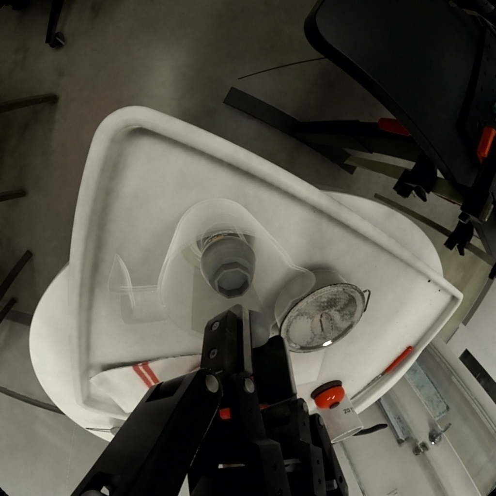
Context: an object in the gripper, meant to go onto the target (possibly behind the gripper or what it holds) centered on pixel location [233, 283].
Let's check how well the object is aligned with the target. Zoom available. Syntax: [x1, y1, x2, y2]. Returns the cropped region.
[170, 240, 300, 370]
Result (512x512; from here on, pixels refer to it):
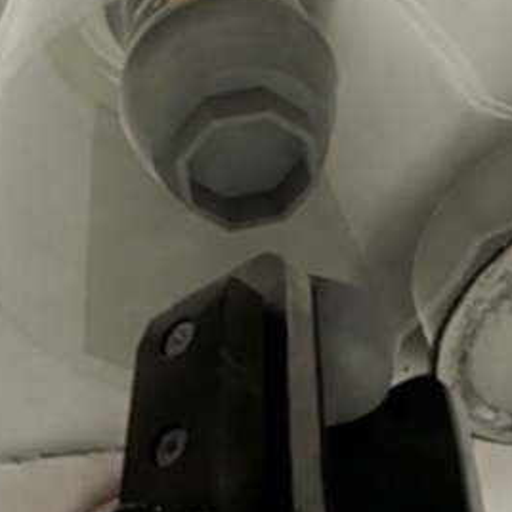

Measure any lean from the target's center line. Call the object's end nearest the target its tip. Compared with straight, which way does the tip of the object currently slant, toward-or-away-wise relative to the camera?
Toward the camera

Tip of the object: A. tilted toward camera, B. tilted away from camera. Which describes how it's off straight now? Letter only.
A

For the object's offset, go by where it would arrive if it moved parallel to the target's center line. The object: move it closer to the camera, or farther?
Closer

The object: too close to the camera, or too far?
Too far

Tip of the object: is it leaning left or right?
Right.

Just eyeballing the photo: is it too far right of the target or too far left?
It's too far right.

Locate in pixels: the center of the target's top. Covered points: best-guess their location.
(249, 173)

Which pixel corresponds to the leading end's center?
(298, 329)

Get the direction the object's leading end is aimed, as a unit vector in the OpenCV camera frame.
[0.11, -0.66, 0.75]

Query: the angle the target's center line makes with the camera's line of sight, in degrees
37°

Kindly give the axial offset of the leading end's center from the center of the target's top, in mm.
25 mm

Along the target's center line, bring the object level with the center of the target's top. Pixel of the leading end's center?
(269, 223)
